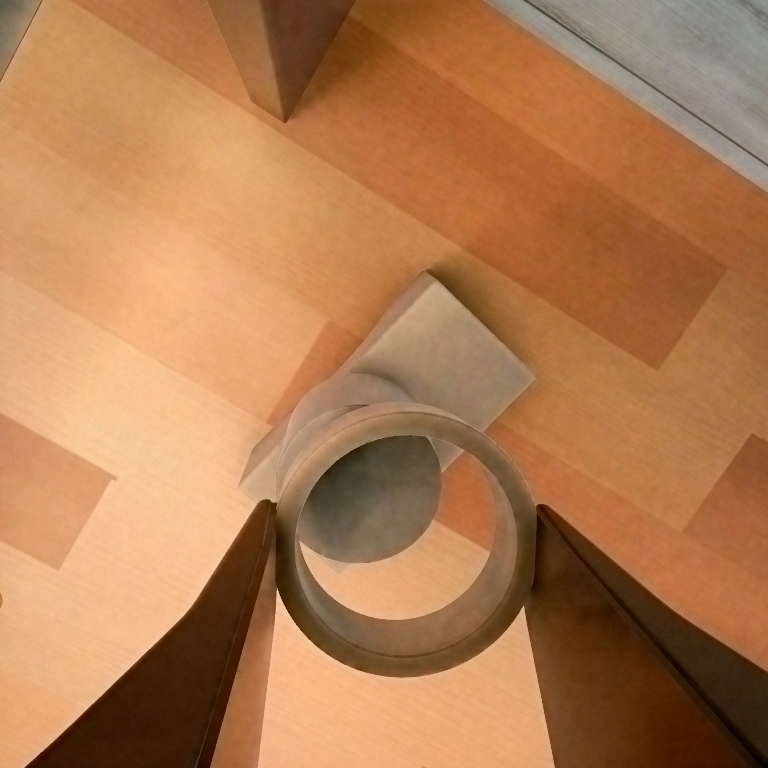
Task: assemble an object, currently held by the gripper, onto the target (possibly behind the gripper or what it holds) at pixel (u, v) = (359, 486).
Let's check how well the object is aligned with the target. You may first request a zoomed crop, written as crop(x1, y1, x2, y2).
crop(230, 290, 630, 690)
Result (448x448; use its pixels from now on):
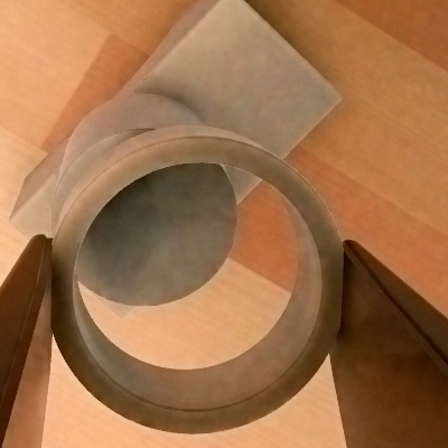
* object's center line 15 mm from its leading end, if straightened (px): (194, 301)
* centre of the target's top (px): (144, 219)
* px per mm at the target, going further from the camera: 6.2
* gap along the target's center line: 6.0 mm
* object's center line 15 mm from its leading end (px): (198, 287)
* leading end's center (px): (187, 260)

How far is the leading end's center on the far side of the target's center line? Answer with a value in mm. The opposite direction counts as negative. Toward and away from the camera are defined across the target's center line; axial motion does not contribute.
+4.9

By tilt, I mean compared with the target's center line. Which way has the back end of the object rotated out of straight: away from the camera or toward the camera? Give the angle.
Toward the camera, 7°
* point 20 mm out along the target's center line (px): (147, 268)
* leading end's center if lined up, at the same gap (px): (145, 232)
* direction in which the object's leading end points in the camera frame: [-0.08, -0.07, 0.99]

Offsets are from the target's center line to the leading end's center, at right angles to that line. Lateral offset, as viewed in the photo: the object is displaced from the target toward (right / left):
Right
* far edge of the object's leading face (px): (202, 391)
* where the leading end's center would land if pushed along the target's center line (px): (185, 245)
